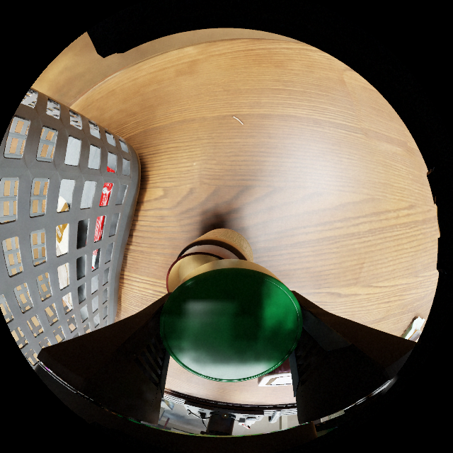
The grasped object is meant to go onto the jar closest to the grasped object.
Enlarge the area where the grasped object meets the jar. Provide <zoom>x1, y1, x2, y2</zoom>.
<zoom>110, 170, 370, 430</zoom>
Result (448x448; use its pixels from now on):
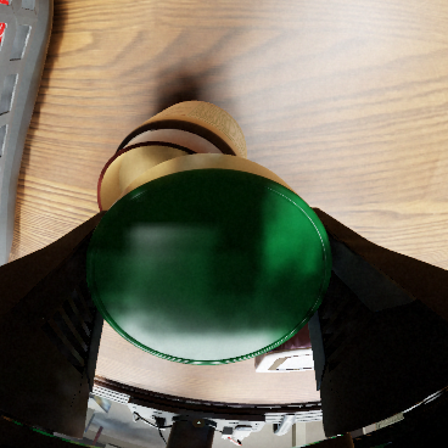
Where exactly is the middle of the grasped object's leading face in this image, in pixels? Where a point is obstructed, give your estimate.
[208, 254]
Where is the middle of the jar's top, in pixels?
[162, 210]
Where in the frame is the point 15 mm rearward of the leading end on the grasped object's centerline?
[209, 279]
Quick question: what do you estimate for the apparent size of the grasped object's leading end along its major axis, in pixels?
203
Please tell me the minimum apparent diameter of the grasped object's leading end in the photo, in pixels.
173
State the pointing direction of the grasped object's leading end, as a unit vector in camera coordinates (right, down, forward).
[-0.01, 0.04, 1.00]
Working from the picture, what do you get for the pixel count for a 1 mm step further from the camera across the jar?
2.0
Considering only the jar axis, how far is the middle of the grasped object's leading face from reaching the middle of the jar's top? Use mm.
22.7 mm
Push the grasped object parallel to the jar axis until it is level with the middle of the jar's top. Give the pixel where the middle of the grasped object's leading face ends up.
[215, 218]
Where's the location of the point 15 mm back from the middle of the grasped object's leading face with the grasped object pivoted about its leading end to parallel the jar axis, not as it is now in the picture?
[200, 286]
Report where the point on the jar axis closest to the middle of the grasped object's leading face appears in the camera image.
[144, 243]
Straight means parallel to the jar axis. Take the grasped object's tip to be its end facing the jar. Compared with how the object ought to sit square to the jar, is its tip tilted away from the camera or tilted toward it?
Away from the camera
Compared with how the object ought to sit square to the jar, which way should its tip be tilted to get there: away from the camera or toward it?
Toward it
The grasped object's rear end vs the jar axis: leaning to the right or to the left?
right
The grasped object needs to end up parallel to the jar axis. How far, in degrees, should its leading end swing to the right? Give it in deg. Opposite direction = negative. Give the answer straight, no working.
+5
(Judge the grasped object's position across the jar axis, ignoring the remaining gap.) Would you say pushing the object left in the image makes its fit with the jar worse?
No
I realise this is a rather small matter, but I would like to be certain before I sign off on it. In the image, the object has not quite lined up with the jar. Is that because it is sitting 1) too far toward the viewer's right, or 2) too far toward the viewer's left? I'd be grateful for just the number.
1
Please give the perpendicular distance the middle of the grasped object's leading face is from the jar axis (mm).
21.4
